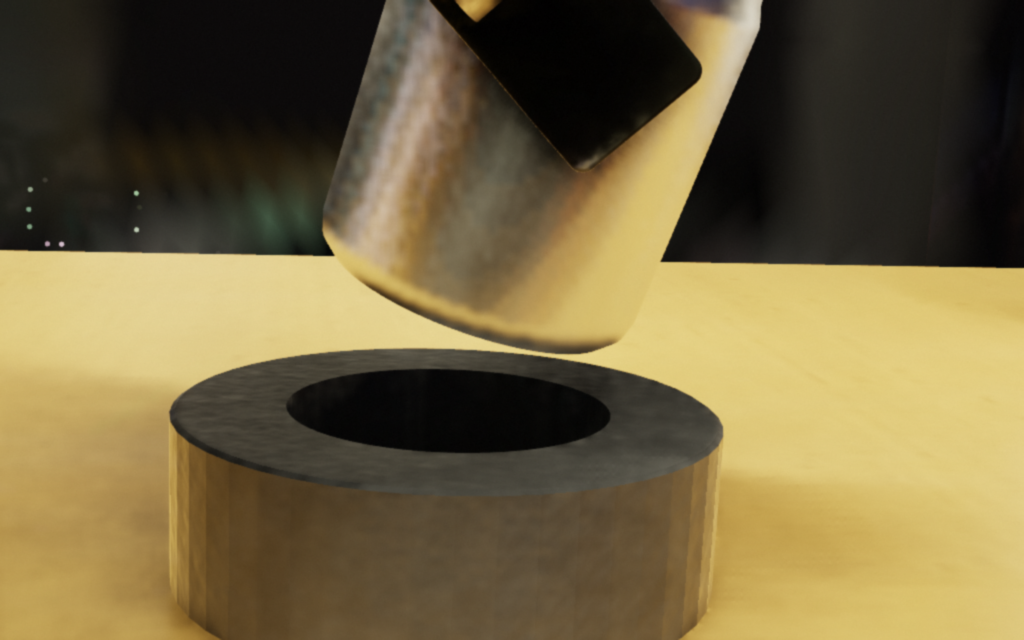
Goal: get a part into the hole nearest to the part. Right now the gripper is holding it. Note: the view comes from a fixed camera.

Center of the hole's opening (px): (449, 406)
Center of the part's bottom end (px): (470, 291)
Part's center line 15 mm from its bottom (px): (500, 206)
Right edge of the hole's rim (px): (609, 412)
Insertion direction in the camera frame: [-0.04, 0.98, 0.19]
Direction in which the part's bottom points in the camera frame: [-0.34, 0.89, 0.29]
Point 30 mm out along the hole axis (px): (455, 234)
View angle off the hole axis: 75°
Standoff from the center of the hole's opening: 22.4 mm
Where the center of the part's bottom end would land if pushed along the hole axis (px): (465, 424)
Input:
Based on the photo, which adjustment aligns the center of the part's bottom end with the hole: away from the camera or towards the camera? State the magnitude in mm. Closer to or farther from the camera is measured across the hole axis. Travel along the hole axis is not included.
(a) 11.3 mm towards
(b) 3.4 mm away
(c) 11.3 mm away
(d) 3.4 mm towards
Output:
c
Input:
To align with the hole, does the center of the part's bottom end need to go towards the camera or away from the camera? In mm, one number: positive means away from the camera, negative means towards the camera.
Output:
11.3
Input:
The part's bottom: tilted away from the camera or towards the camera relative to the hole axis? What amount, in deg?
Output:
7° away
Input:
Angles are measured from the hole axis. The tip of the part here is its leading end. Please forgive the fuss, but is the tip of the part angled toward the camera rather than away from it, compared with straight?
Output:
No
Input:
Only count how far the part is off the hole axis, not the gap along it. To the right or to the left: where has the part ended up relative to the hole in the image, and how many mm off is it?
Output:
To the right, 2.8 mm
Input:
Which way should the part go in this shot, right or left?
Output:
It should go left.
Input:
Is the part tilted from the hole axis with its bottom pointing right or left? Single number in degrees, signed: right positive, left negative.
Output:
-17
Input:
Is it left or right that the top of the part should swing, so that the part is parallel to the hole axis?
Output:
Left
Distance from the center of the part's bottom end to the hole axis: 11.6 mm
